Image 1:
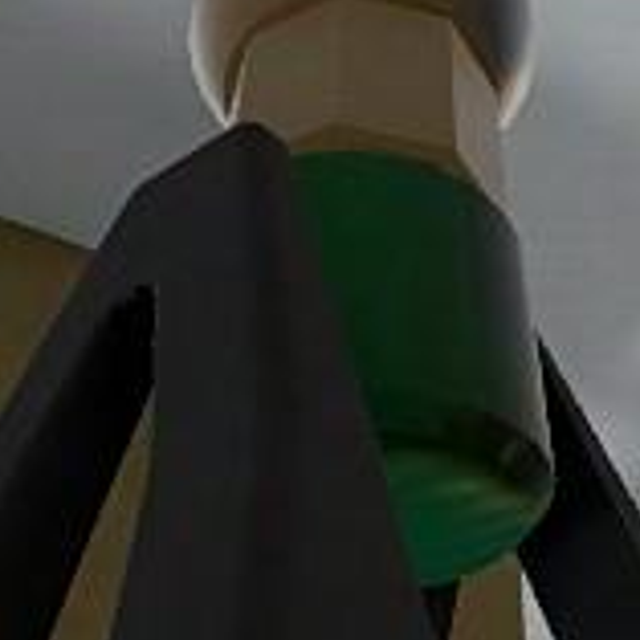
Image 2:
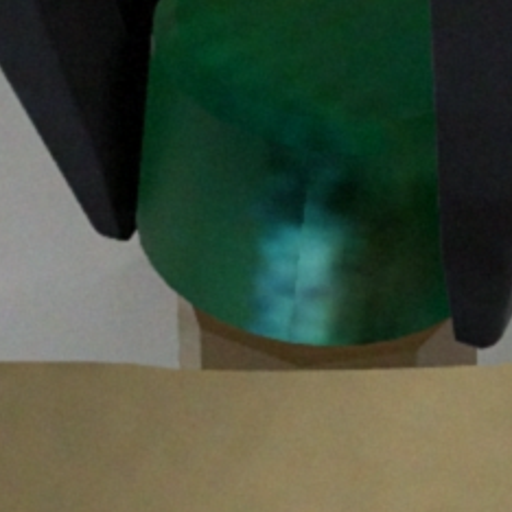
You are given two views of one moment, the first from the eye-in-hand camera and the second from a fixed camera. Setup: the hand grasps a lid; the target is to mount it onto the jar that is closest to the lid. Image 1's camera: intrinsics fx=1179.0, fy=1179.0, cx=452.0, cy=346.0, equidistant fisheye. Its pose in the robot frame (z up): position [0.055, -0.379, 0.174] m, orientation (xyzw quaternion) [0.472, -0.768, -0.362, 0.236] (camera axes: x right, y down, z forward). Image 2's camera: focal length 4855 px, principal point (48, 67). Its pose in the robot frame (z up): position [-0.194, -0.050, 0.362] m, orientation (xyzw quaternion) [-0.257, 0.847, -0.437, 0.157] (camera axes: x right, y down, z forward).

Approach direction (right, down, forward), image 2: [0.04, 0.82, 0.57]
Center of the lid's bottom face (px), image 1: (343, 280)
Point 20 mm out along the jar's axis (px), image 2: (324, 89)
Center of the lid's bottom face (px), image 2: (315, 229)
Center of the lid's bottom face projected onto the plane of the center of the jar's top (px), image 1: (345, 237)
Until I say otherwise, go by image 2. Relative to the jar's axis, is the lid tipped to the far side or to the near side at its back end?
Near side
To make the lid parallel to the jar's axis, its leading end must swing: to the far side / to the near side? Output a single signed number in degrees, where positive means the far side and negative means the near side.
-2
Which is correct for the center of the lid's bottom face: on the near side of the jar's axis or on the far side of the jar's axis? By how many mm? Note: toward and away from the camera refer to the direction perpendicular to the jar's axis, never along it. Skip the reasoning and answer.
0.1 mm to the near side
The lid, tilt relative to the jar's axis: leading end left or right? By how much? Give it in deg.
5 degrees left
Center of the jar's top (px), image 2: (326, 274)
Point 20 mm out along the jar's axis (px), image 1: (347, 426)
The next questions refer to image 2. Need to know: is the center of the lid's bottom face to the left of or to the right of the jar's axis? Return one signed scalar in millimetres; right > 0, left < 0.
-0.9
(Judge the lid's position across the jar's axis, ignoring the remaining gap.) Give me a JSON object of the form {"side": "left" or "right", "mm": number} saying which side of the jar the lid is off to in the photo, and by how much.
{"side": "left", "mm": 0.9}
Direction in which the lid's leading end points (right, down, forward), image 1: [-0.07, -0.82, 0.56]
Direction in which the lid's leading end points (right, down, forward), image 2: [-0.04, 0.80, 0.60]
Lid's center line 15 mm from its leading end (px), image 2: (327, 93)
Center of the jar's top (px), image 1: (355, 240)
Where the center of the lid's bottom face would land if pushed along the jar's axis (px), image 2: (315, 275)
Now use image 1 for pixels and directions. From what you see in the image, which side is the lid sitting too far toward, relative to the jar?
The left
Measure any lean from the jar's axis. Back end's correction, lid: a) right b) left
b
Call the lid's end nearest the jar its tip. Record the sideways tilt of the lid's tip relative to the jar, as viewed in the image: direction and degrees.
Left, 3°
